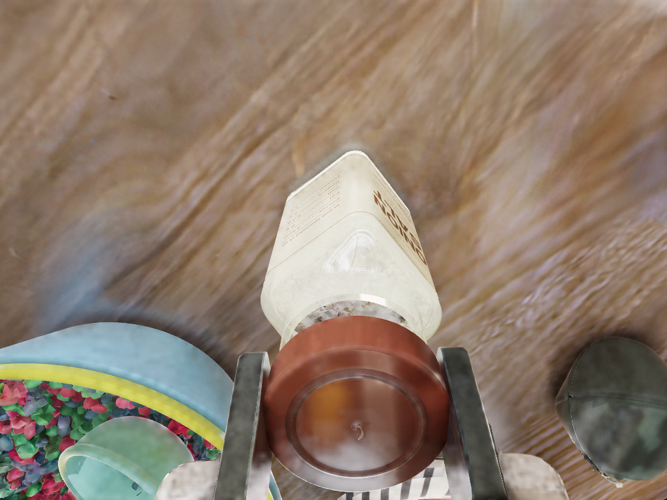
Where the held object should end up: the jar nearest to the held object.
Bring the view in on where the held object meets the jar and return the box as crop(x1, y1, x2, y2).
crop(250, 240, 490, 480)
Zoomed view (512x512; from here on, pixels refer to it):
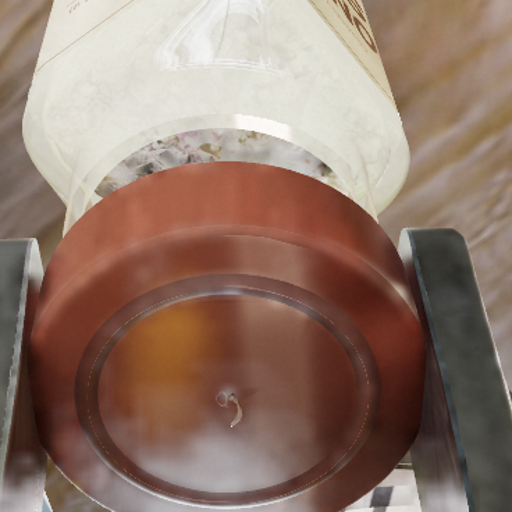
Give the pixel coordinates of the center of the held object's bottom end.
(224, 320)
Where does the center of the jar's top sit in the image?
(220, 249)
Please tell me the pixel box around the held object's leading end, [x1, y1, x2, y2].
[38, 159, 410, 457]
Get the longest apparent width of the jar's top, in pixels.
316 px
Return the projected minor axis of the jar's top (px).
253 px
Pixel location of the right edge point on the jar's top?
(380, 244)
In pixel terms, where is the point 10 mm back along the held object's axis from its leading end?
(226, 381)
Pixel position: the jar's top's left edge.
(62, 253)
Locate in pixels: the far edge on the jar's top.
(225, 368)
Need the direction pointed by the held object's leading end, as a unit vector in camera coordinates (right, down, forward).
[0.01, -0.43, 0.90]
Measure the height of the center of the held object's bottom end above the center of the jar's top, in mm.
5.4 mm
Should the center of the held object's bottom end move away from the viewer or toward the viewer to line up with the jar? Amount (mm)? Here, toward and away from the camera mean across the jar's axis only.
Toward, 6.3 mm
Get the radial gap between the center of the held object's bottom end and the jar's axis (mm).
6.3 mm
